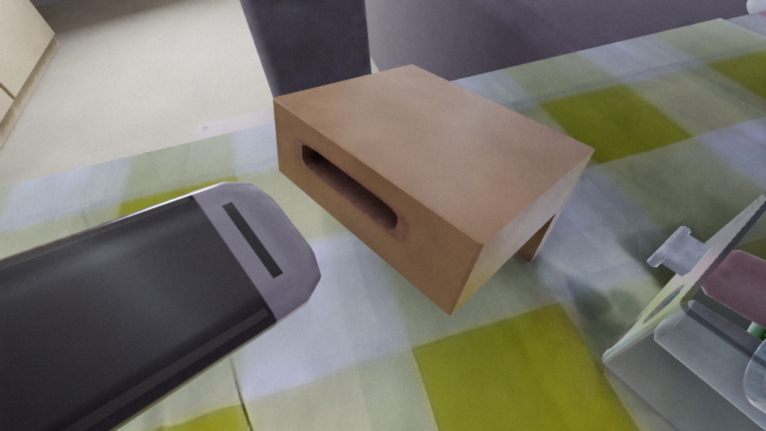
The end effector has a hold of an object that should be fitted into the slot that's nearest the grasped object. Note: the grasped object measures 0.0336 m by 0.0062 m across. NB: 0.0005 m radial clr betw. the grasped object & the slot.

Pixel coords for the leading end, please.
(290,227)
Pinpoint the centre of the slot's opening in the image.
(344,185)
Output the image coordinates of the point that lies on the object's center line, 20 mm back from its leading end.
(200,270)
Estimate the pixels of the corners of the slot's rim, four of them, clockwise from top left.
(301,140), (399,212), (394,236), (302,163)
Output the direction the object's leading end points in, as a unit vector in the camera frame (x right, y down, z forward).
[0.71, -0.40, 0.59]
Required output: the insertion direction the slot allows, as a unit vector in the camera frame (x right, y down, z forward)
[0.70, -0.41, 0.58]
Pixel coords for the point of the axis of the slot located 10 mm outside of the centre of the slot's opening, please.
(310,201)
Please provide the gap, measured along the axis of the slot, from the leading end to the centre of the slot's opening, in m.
0.0153
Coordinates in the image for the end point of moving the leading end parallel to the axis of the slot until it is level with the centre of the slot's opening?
(343,200)
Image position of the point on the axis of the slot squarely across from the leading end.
(290,210)
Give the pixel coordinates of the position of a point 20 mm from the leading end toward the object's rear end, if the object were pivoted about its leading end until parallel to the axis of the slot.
(201,272)
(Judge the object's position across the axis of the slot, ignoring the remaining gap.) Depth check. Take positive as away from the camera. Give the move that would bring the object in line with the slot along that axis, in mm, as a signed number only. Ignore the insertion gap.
-3.9
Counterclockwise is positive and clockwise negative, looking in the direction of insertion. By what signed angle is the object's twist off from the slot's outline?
-15°
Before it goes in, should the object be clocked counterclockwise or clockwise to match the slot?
counterclockwise
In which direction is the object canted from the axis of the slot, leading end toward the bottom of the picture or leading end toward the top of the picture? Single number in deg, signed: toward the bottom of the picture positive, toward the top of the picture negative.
1
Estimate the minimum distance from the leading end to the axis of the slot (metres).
0.0051
